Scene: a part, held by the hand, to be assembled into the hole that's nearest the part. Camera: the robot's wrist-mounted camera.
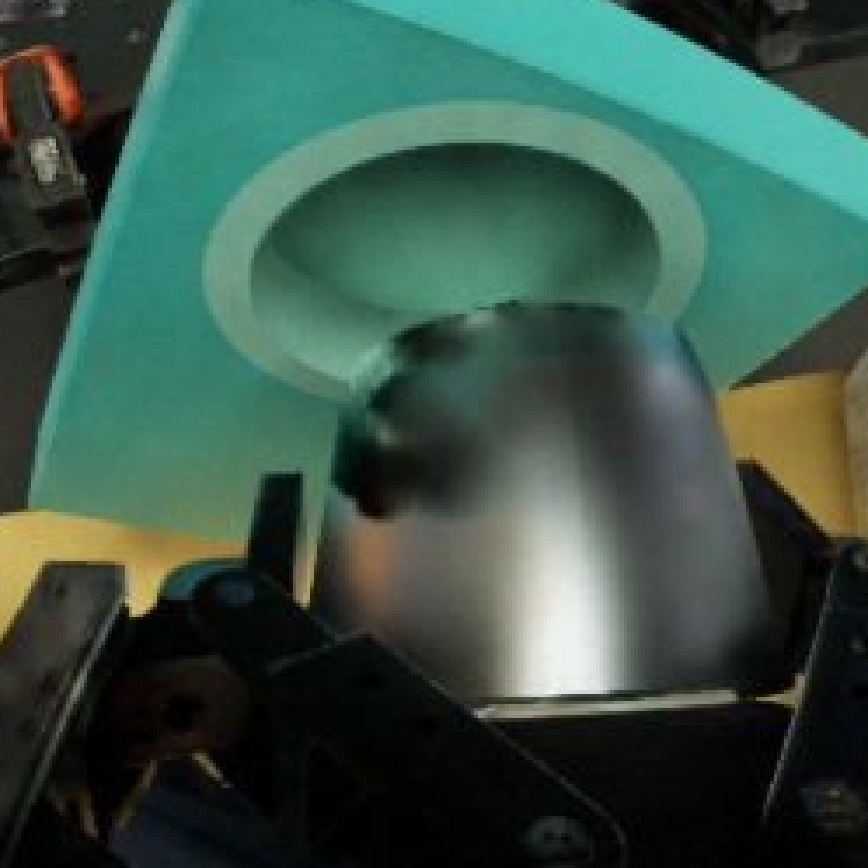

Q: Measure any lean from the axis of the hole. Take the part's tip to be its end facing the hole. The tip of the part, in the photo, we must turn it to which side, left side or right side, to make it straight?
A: left
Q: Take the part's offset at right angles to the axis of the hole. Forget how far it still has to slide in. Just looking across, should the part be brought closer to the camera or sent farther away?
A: closer
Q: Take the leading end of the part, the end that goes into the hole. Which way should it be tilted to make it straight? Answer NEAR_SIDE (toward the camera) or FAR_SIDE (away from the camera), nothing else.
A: FAR_SIDE
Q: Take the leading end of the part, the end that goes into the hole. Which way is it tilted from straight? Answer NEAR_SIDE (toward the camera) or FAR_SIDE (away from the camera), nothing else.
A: NEAR_SIDE
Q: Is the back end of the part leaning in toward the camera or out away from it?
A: away
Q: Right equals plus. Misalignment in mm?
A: 9.4 mm
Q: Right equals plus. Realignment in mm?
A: -9.4 mm
